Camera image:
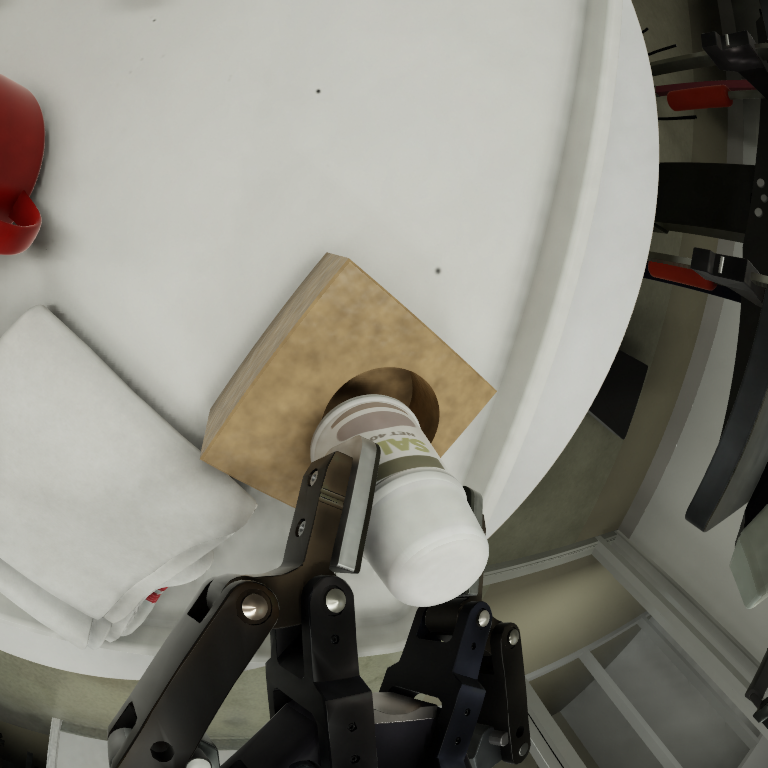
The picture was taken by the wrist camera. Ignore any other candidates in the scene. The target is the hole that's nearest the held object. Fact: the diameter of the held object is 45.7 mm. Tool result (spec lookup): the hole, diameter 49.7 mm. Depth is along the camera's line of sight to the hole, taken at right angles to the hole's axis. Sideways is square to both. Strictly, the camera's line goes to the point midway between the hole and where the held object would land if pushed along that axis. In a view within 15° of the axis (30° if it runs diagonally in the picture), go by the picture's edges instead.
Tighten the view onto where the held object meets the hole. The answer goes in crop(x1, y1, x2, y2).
crop(210, 290, 540, 620)
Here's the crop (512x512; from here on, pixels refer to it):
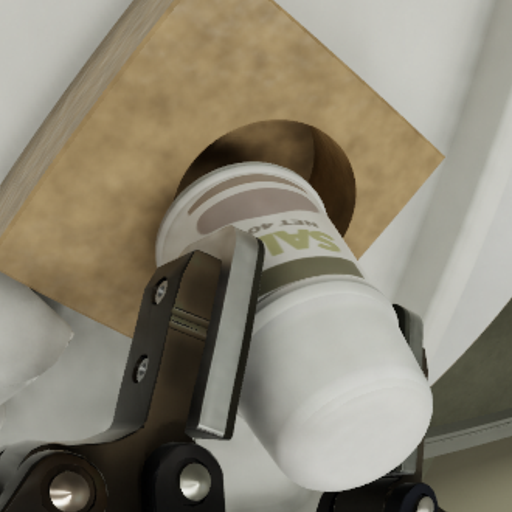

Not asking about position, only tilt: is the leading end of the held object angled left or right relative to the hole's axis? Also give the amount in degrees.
left, 1°

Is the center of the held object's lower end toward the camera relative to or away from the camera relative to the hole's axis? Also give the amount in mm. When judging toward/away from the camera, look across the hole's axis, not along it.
away, 4 mm

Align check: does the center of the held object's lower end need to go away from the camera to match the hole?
no

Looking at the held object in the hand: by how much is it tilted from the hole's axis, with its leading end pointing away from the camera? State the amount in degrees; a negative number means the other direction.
+1
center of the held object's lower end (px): (242, 243)
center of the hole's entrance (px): (267, 211)
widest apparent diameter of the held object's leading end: 177 px
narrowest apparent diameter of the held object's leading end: 147 px
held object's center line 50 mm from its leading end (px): (318, 368)
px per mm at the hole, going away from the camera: 3.3
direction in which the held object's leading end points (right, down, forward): [-0.32, -0.34, 0.88]
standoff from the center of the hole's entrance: 1 mm
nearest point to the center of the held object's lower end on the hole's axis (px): (269, 214)
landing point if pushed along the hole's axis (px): (241, 240)
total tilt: 2°
